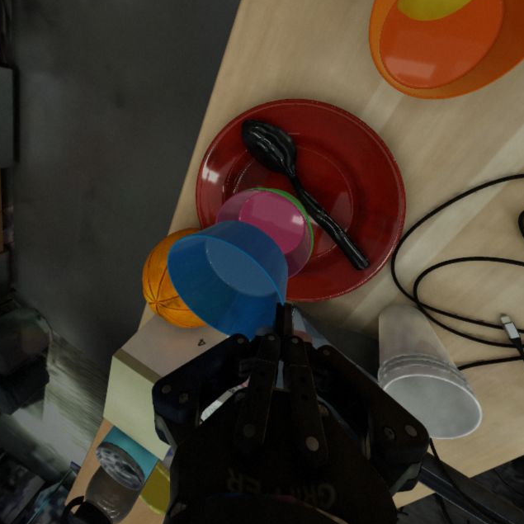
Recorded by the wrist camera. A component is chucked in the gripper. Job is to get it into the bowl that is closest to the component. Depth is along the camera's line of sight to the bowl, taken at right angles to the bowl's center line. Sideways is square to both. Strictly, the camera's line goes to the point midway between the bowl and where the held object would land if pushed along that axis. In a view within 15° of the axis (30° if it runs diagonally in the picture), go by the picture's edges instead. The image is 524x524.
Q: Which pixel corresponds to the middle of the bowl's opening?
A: [259, 238]
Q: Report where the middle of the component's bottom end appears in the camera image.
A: [244, 259]
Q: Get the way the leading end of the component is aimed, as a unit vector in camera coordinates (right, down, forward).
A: [0.43, -0.46, 0.78]
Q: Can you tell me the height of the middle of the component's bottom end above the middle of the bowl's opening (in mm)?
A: 42.0
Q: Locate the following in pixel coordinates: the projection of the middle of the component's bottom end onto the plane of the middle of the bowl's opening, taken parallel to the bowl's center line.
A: [257, 242]
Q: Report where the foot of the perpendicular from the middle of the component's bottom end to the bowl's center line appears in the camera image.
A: [247, 255]
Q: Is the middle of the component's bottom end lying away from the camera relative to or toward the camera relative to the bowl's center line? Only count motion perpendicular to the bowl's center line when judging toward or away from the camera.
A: Away
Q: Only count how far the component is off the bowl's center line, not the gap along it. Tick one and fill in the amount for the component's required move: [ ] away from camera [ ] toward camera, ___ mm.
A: Toward camera, 6.9 mm
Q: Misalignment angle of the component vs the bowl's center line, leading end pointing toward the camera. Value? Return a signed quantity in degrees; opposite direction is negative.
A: +11.0
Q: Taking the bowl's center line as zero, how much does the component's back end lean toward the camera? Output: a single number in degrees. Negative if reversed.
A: -11.0
